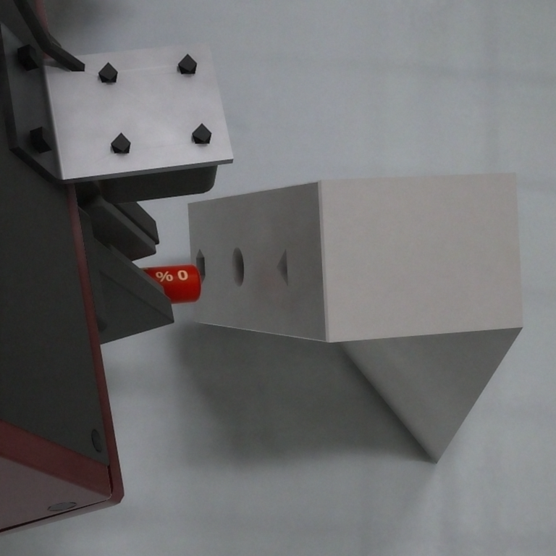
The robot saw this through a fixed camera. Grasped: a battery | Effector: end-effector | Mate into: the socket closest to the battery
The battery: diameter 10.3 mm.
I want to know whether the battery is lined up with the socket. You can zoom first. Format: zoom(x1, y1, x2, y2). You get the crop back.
zoom(130, 220, 280, 370)
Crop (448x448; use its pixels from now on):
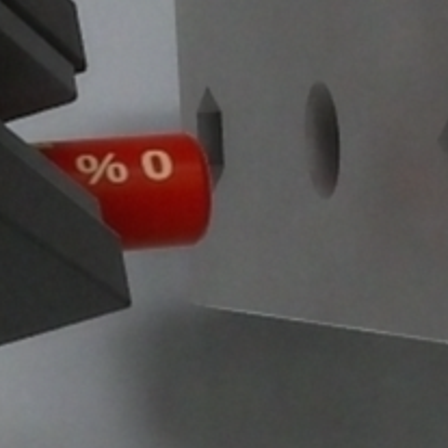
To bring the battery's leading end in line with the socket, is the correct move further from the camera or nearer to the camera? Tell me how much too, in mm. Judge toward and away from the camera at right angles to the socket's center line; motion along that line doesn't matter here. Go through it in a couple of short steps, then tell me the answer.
Leading end at [199, 188], socket at [322, 140]
Gap along the axis ≈ 12.3 mm
Pushed straight in, it lands at [331, 180]
Its miss has a component of 6.9 px nearer to the camera
Scale that way ≈ 3.26 px/mm
Offset = 6.9 / 3.26 = 2.1 mm
Answer: 2.1 mm further
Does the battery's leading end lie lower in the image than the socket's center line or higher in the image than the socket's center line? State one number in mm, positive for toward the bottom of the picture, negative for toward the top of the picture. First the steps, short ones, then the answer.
Leading end at [199, 188], socket at [322, 140]
Gap along the axis ≈ 12.3 mm
Pushed straight in, it lands at [331, 180]
Its miss has a component of 40.4 px toward the bottom of the picture
Scale that way ≈ 11.07 px/mm
Offset = 40.4 / 11.07 = 3.6 mm
Answer: 3.6
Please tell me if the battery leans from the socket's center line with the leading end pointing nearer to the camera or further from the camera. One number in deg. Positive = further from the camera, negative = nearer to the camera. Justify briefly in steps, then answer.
If it were straight, the battery would be seen about 75° from end-on
It's seen about 73° from end-on
Its back end leans 75 - 73 = 2° nearer to the camera, so its leading end points further from the camera
Answer: 2
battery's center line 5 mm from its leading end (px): [145, 192]
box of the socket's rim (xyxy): [304, 80, 340, 200]
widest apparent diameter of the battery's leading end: 115 px
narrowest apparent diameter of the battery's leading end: 33 px
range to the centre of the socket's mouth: 36.7 cm
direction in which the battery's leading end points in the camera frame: [0.94, -0.07, 0.34]
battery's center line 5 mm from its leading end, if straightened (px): [145, 191]
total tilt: 1°
